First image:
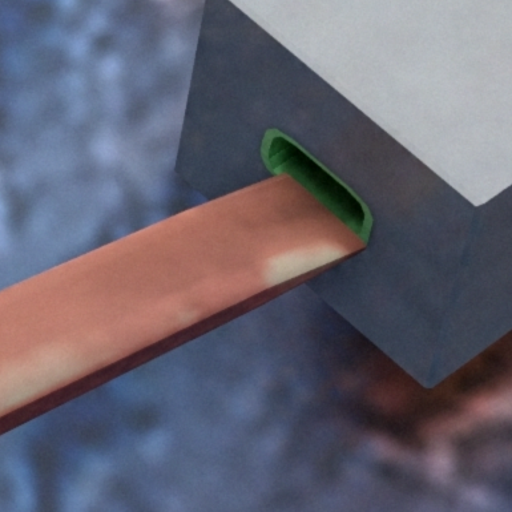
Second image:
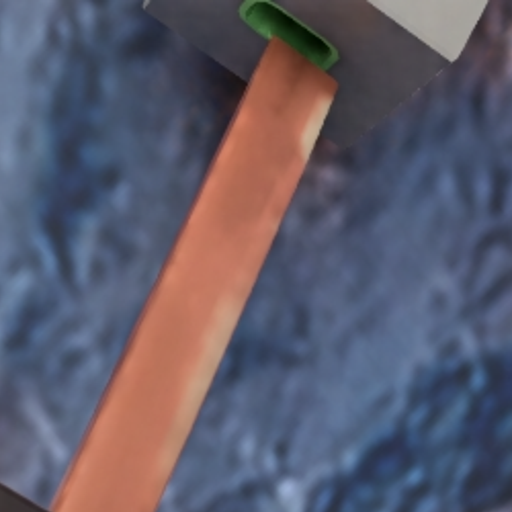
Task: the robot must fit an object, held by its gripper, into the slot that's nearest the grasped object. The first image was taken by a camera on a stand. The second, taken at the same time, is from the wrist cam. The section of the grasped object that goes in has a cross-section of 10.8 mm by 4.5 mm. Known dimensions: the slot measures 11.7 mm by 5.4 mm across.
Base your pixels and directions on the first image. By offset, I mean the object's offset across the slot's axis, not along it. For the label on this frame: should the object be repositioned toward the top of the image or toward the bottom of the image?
Top
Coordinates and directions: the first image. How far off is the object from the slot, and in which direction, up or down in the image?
2.2 mm down
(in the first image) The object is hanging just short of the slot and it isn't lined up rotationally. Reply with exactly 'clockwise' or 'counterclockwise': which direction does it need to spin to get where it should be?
counterclockwise
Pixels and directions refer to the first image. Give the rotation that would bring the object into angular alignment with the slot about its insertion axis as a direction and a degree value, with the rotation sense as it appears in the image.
anticlockwise 2 deg
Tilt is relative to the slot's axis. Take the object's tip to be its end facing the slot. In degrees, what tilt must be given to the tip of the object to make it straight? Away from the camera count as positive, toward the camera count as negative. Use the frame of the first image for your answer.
-13°
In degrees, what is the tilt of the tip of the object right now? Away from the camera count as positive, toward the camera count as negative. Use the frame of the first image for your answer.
+13°
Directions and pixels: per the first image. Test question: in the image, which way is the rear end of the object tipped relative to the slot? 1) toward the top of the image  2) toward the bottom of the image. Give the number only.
1
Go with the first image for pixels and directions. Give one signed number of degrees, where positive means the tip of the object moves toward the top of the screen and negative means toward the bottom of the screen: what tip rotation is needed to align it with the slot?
7
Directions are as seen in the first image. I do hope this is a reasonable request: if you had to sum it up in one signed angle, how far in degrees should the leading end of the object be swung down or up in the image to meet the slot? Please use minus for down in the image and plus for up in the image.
+7°
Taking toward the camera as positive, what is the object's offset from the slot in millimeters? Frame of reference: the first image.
2.7 mm
